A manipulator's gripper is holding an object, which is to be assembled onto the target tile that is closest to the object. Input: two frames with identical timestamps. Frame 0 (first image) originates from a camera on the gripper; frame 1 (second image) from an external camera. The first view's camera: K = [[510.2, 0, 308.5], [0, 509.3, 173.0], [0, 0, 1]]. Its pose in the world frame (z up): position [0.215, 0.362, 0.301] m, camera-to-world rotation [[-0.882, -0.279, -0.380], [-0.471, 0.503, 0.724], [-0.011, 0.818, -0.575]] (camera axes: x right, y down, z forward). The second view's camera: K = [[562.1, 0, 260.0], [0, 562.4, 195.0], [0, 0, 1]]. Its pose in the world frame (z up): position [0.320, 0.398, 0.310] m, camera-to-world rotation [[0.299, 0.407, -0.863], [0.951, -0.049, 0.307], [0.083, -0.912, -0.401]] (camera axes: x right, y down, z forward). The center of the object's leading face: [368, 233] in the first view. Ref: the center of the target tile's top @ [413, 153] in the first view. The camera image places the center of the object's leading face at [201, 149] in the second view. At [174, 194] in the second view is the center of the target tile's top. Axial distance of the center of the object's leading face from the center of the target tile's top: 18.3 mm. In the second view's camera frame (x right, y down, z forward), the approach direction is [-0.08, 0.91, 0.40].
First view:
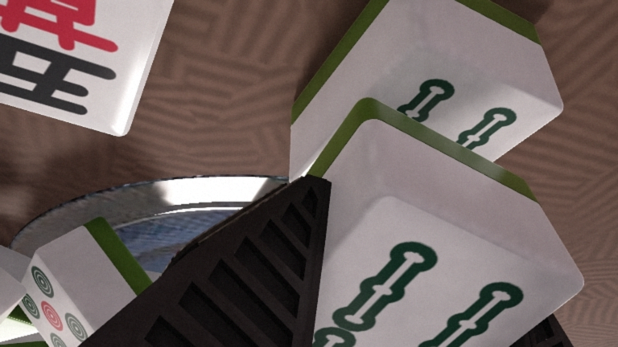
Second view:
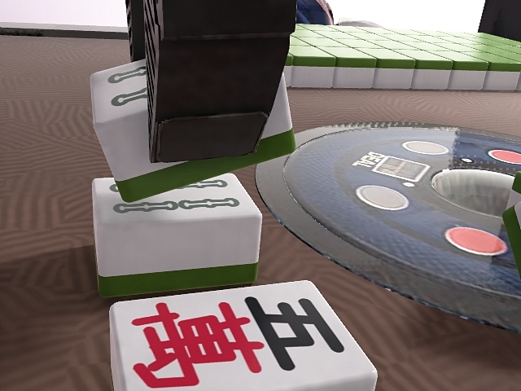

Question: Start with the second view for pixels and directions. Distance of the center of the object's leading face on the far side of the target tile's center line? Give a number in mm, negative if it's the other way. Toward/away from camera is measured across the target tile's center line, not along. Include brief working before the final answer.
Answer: The second view: leading end at [201, 149], target tile at [174, 194]
The first view: leading end at [368, 233], target tile at [413, 153]
Let g be the gap along the axis, d the offset away from the second view's camera, and s the offset to the right in the second view
s ≈ 7.7 mm
In the second view it looks 13.8 mm out along the axis: 0.91 g + 0.41 d - 0.01 s = 13.8
In the first view it looks -10.3 mm across the axis (right is positive): 0.6 d - 0.8 s = -10.3
Solving: g = 18.4 mm, d = -6.9 mm
Final answer: -6.9
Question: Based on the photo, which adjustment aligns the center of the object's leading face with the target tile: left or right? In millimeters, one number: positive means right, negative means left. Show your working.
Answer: Leading end at [201, 149], target tile at [174, 194]
Gap along the axis ≈ 18.3 mm
Pushed straight on, it lands at [198, 204]
Its miss has a component of 24.6 px right
Scale that way ≈ 3.2 px/mm
Offset = 24.6 / 3.2 = 7.7 mm
Final answer: -7.7
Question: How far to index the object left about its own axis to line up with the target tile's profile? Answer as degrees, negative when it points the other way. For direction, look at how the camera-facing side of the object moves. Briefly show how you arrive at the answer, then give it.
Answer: Across its leading end, its midline runs from [119, 173] to [279, 125]
Matched to the target tile, that would run from [119, 175] to [278, 124]
So it's rolled about 2° left
Final answer: -2
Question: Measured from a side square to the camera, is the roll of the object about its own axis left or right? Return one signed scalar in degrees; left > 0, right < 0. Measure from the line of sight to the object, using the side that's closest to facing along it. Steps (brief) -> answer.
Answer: Across its leading end, its midline runs from [119, 173] to [279, 125]
Square to the camera, that would run from [119, 171] to [280, 127]
So it's rolled about 3° right
Final answer: -3
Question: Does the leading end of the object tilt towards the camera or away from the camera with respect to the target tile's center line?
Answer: Away
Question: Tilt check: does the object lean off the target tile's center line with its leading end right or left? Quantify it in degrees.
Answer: 16 deg right
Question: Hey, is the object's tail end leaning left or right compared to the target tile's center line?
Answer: Left
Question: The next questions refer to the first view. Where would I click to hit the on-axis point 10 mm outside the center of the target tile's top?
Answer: [418, 193]
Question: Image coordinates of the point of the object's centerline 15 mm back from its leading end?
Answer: [378, 293]
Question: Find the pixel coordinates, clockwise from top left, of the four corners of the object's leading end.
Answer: [362, 88], [529, 179], [372, 333], [228, 280]
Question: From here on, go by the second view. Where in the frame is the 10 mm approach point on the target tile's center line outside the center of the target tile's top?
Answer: [175, 165]
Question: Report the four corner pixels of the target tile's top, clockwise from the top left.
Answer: [91, 176], [234, 171], [265, 214], [96, 225]
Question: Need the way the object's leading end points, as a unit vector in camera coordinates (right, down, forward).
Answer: [0.17, 0.79, 0.59]
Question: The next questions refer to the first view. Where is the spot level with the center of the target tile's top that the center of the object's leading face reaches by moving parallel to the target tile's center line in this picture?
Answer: [363, 157]
